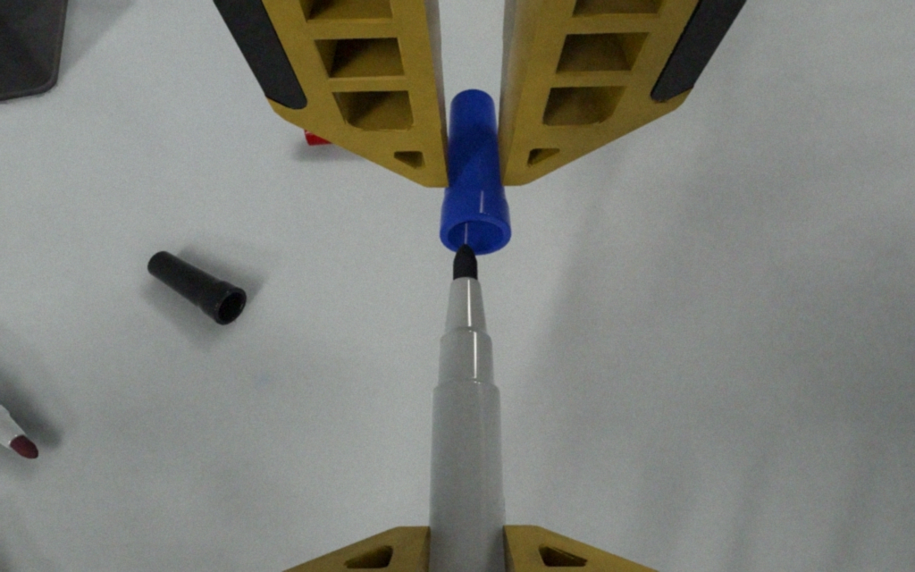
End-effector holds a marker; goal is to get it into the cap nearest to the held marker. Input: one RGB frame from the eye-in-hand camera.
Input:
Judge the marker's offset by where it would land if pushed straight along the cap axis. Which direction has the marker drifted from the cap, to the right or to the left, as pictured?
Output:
It has drifted to the left.
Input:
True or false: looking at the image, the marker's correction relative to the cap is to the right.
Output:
True
